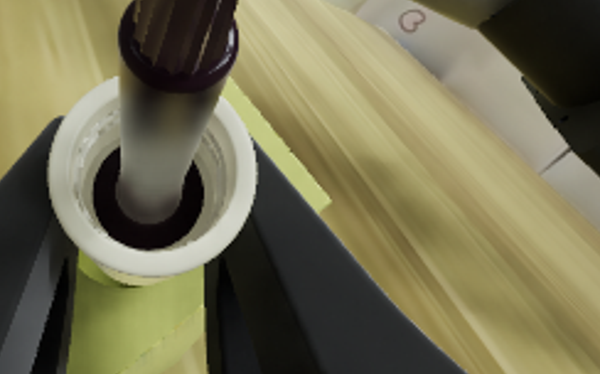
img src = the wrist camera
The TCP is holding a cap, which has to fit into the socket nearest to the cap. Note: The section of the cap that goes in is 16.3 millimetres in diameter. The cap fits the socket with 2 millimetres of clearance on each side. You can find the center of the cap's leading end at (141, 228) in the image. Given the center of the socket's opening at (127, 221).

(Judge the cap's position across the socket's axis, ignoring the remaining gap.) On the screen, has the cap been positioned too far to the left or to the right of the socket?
It has been positioned too far to the right.
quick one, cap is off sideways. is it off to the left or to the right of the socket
to the right
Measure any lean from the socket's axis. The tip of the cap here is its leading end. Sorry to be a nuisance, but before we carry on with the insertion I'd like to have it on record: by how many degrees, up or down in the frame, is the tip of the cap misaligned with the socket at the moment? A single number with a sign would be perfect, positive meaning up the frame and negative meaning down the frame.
+6°
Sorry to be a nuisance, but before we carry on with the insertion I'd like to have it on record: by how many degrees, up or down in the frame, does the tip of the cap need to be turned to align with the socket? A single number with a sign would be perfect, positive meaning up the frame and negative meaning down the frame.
-6°
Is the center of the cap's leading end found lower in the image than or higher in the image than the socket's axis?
lower
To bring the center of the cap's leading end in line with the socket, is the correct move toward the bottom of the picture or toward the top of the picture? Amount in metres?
0.003 m up
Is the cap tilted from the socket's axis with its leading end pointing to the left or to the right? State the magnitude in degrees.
3° right
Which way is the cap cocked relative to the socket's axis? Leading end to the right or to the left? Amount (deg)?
3° right
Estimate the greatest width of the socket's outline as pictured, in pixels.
128
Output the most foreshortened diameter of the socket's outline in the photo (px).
126
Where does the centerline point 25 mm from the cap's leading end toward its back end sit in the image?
(147, 199)
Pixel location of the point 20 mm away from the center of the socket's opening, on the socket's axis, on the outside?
(137, 184)
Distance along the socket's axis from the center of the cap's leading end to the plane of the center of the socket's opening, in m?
Unclear from nearly end-on: roughly 0.002 to 0.013 m. A side view would help.
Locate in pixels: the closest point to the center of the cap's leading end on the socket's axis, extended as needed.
(130, 208)
